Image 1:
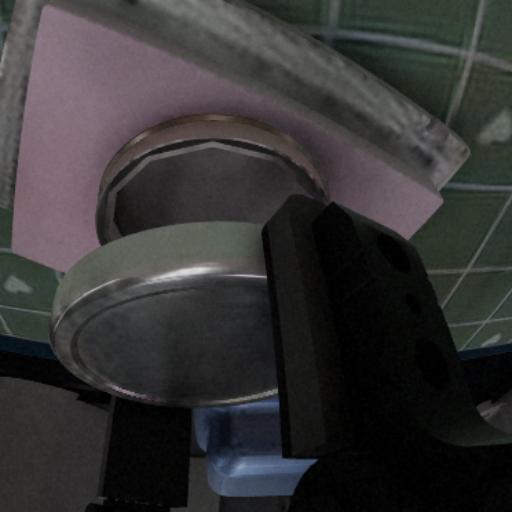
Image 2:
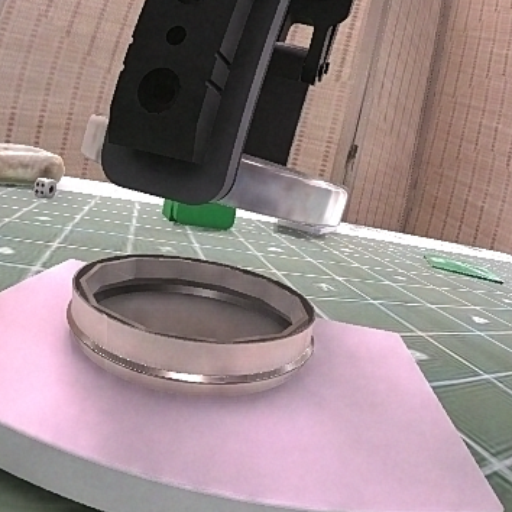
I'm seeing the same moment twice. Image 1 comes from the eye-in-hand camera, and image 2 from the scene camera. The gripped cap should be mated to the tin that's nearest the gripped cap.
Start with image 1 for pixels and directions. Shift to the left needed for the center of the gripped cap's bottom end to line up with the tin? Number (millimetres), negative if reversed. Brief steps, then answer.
Leading end at [207, 325], tin at [212, 240]
Gap along the axis ≈ 27.1 mm
Pushed straight on, it lands at [211, 238]
Its miss has a component of 1.1 px to the left
Scale that way ≈ 3.76 px/mm
Offset = 1.1 / 3.76 = 0.3 mm
So: -0.3
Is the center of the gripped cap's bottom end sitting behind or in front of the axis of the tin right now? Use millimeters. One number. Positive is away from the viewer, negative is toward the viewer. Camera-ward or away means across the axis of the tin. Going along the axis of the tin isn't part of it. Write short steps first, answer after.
Image 1: leading end at [207, 325], tin at [212, 240]
Image 2: leading end at [211, 183], tin at [195, 288]
Let g be the gap along the axis, d the offset away from image 1's camera, and s the offset to the right in image 1
s ≈ -0.3 mm
In image 1 it looks 19.0 mm out along the axis: 0.72 g + 0.7 d = 19.0
In image 2 it looks 25.9 mm out along the axis: 0.95 g - 0.3 d + 0.06 s = 25.9
Solving: g = 27.1 mm, d = -0.7 mm
So: -0.7
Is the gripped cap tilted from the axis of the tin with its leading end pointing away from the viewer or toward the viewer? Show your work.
If it were straight, the gripped cap would be seen about 58° from end-on
It's seen about 61° from end-on
Its rear end leans 61 - 58 = 3° away from the viewer, so its leading end points toward the viewer
So: Toward
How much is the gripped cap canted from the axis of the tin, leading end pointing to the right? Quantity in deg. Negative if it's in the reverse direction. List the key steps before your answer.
Leading end at [207, 325]
10 mm back along its center line: [209, 366]
If it were straight, that would be at [205, 365]
The difference has a component of 4.0 px to the right
At about 4.88 px/mm, that's 4.0 / 4.88 = 0.8 mm
Its rear end leans asin(0.8 / 10) = 5° that way, so its leading end points to the left
So: -5
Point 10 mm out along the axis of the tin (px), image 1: [211, 268]
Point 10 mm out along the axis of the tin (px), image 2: [200, 250]
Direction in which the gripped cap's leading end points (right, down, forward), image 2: [-0.32, 0.94, 0.14]
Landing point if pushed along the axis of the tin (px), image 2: [193, 287]
